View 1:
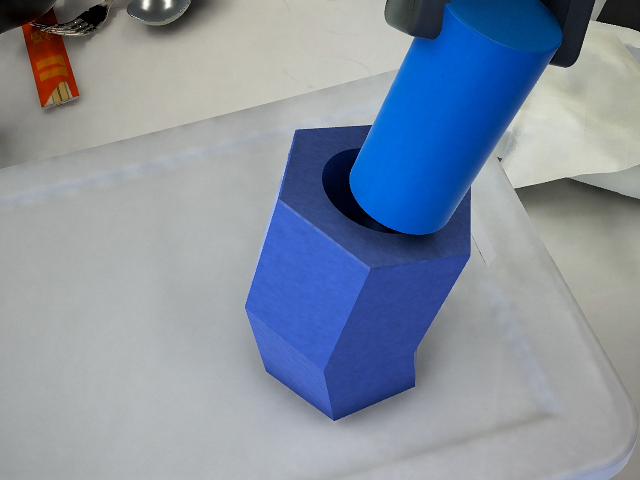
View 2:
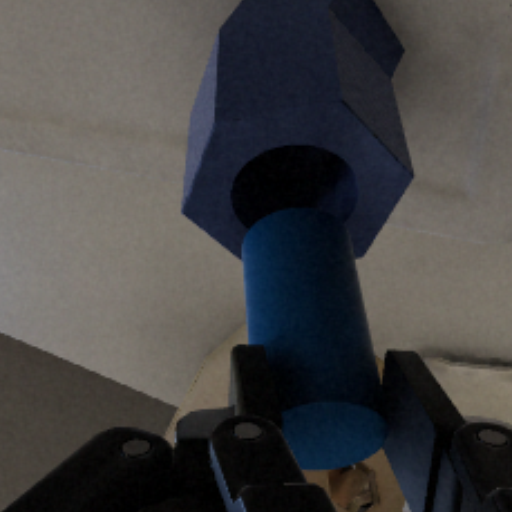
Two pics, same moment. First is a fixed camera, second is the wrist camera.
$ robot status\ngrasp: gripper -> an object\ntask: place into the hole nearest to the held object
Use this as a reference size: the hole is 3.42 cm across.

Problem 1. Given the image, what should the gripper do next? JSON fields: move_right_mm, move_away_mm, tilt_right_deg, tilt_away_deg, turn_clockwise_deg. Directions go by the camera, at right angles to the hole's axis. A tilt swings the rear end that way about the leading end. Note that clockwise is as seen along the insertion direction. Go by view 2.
{"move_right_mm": 0.5, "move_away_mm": -10.3, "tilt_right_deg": -3, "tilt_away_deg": -2, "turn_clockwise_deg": 0}

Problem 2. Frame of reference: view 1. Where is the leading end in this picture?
(400, 193)

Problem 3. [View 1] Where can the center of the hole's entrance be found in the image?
(380, 189)

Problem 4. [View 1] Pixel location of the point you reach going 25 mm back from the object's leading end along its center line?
(438, 125)

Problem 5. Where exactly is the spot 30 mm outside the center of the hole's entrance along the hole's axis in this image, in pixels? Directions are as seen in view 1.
(415, 106)

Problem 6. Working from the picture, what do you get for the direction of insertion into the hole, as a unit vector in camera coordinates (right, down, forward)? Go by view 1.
[-0.25, 0.67, 0.70]

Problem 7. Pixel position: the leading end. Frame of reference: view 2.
(295, 246)

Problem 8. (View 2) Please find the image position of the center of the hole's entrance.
(294, 196)

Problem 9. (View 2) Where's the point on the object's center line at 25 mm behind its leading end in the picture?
(305, 317)

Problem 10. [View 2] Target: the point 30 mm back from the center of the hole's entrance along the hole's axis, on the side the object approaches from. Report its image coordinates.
(299, 276)

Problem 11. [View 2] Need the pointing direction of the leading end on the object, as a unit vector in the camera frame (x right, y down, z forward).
[-0.02, -0.73, 0.68]

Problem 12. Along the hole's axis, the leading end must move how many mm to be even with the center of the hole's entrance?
8.6 mm

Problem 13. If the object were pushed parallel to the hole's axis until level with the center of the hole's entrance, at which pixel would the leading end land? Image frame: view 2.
(294, 225)

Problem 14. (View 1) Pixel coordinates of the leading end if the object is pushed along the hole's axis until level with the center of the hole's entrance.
(390, 215)

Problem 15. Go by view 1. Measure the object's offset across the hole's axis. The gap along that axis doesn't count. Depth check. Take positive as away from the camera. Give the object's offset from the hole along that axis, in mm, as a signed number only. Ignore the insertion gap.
-8.7

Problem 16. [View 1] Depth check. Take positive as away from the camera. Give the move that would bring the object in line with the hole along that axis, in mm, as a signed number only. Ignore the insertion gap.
+8.7
